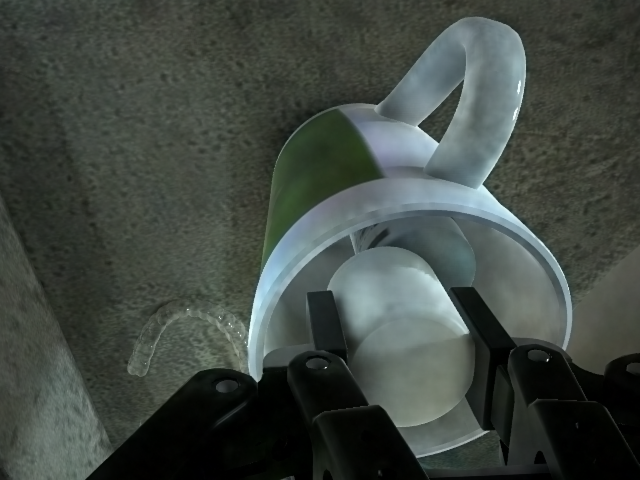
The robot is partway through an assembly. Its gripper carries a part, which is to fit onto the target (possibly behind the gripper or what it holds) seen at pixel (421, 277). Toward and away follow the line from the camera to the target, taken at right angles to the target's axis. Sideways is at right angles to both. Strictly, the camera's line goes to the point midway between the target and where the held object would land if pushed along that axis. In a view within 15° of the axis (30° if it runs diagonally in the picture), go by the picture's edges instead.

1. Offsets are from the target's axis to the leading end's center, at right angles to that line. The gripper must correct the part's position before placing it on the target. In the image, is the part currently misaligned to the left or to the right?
To the left
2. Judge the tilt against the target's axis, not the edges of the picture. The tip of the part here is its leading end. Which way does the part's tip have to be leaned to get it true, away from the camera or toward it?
Toward
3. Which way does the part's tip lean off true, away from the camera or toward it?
Away
